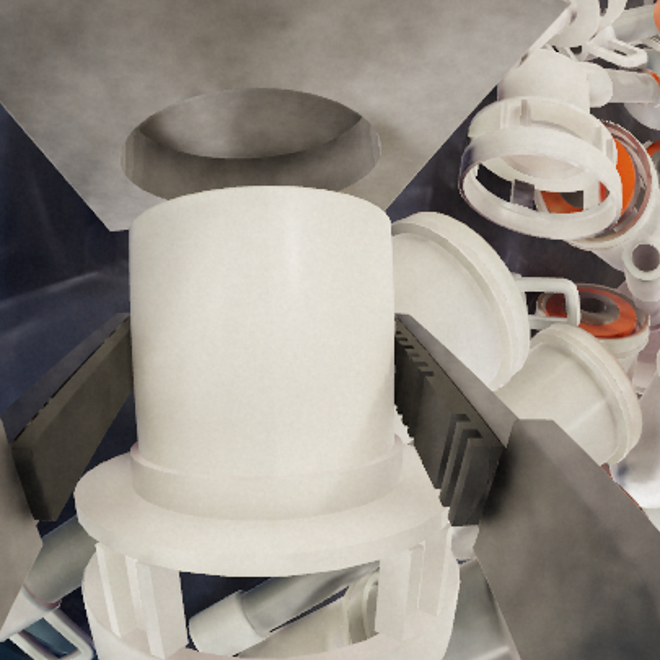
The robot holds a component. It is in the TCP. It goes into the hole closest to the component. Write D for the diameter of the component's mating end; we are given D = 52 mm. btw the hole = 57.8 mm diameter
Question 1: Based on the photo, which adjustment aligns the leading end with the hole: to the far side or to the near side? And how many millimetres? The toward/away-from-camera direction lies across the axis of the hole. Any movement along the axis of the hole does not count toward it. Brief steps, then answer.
Leading end at [259, 226], hole at [251, 162]
Gap along the axis ≈ 18.0 mm
Pushed straight in, it lands at [256, 150]
Its miss has a component of 11.7 px to the near side
Scale that way ≈ 2.06 px/mm
Offset = 11.7 / 2.06 = 5.7 mm
So: Far side, 5.7 mm

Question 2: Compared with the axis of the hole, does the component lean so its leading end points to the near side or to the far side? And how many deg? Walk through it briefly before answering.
Leading end at [259, 226]
50 mm back along its center line: [267, 468]
If it were straight, that would be at [272, 474]
The difference has a component of 4.3 px to the far side
At about 0.95 px/mm, that's 4.3 / 0.95 = 4.5 mm
Its tail end leans asin(4.5 / 50) = 5° that way, so its leading end points to the near side
So: Near side, 5°

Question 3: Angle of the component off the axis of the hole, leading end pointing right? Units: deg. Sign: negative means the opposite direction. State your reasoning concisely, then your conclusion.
Leading end at [259, 226]
50 mm back along its center line: [267, 468]
If it were straight, that would be at [272, 474]
The difference has a component of 4.9 px left
At about 4.9 px/mm, that's 4.9 / 4.9 = 1.0 mm
Its tail end leans asin(1.0 / 50) = 1° that way, so its leading end points right
So: 1

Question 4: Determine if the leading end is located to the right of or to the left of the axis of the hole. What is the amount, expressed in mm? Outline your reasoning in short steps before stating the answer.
Leading end at [259, 226], hole at [251, 162]
Gap along the axis ≈ 18.0 mm
Pushed straight in, it lands at [256, 150]
Its miss has a component of 5.5 px right
Scale that way ≈ 4.61 px/mm
Offset = 5.5 / 4.61 = 1.2 mm
So: Right, 1.2 mm

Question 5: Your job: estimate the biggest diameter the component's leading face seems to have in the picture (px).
260 px

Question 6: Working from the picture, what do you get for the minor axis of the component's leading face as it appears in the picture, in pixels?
66 px

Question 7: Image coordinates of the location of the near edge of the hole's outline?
[246, 88]

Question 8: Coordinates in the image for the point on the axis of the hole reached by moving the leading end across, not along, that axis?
[254, 235]
